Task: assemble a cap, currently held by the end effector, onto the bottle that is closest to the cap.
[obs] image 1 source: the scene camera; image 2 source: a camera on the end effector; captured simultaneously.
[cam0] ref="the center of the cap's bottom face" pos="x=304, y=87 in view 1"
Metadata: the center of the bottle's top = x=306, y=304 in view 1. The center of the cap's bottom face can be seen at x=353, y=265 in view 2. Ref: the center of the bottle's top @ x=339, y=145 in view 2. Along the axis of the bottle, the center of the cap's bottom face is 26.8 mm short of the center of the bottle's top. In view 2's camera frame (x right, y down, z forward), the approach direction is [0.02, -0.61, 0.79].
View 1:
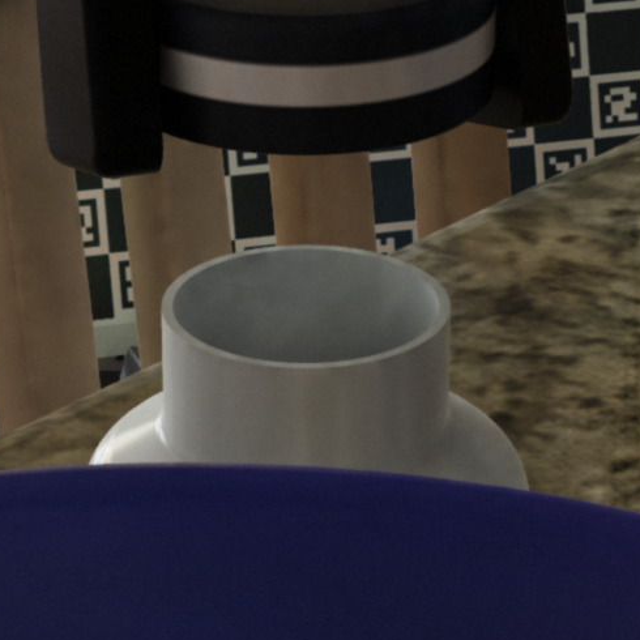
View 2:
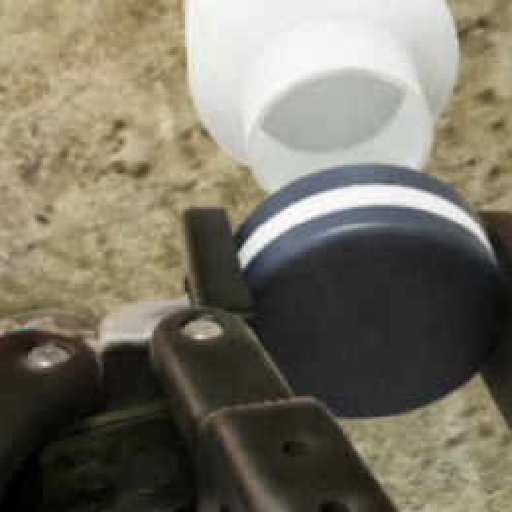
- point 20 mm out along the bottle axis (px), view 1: x=306, y=134
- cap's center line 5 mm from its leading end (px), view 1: x=304, y=42
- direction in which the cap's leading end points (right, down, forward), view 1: [-0.01, 0.90, 0.43]
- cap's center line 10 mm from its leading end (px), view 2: x=364, y=311
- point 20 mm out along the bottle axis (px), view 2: x=357, y=220
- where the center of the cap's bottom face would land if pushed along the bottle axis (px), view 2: x=330, y=160
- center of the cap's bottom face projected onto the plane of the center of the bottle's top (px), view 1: x=304, y=317
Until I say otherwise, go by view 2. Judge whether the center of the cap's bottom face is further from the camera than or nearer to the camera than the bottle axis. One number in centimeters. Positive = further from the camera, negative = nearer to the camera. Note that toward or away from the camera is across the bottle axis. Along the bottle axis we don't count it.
0.3
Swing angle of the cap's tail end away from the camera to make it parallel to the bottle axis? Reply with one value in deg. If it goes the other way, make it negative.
1
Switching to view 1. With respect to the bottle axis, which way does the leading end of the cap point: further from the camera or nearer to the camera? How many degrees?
nearer, 1°
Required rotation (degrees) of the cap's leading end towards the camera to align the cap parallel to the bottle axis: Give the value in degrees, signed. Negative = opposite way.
-1
